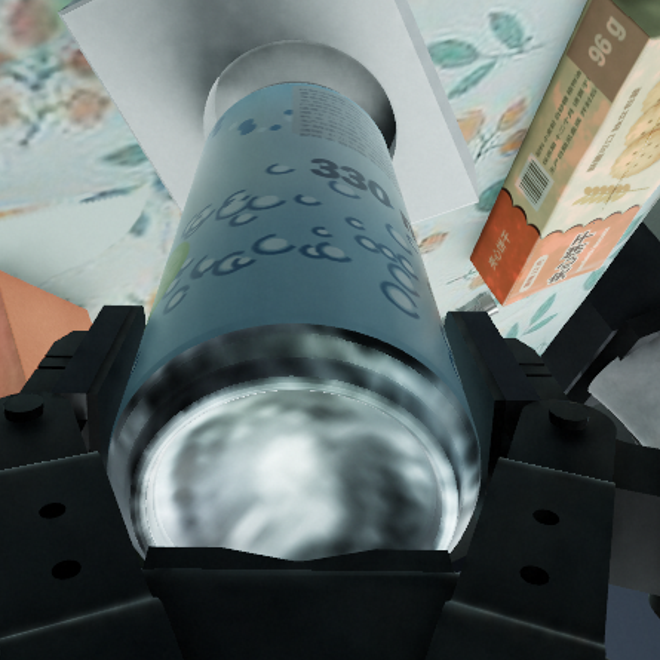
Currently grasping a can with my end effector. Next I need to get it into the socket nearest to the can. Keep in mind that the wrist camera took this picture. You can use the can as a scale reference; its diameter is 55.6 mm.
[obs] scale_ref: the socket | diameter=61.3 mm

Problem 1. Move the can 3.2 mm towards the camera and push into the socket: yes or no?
No. Tilt the can's back end 5 degrees left and 9 degrees away from the camera, pivoting on its leading end. Then make that move, and push it straight in.
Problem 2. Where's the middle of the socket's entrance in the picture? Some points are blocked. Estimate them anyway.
[298, 134]
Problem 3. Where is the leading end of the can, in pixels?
[295, 163]
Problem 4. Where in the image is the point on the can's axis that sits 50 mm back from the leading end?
[295, 231]
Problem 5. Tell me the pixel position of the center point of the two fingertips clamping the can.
[294, 363]
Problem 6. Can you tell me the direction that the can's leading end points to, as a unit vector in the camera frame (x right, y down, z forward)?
[0.00, -0.42, 0.91]
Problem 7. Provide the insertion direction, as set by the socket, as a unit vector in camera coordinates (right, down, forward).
[0.13, -0.53, 0.84]
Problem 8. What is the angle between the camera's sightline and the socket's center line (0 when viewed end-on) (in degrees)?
26 degrees
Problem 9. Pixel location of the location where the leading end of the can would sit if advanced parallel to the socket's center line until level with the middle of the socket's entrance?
[301, 145]
